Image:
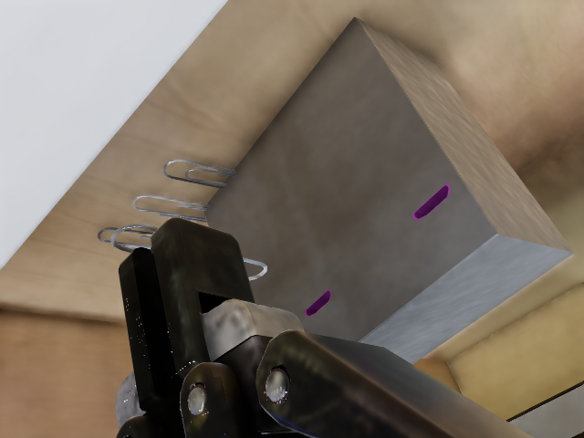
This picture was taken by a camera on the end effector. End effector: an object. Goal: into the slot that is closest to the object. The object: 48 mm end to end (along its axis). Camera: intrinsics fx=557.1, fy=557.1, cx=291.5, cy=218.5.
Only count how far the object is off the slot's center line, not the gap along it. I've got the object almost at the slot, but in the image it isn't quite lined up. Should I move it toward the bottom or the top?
bottom
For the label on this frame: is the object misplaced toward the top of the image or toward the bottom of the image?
Top
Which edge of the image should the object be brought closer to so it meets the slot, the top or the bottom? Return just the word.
bottom
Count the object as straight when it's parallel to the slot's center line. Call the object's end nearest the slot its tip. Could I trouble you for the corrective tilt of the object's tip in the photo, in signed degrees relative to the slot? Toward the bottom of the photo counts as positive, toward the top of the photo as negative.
-7°
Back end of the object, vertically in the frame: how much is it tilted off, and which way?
7°, up
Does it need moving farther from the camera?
No.
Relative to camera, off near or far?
Far
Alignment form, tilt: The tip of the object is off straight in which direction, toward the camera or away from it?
The tip is off straight by 7° away from the camera.
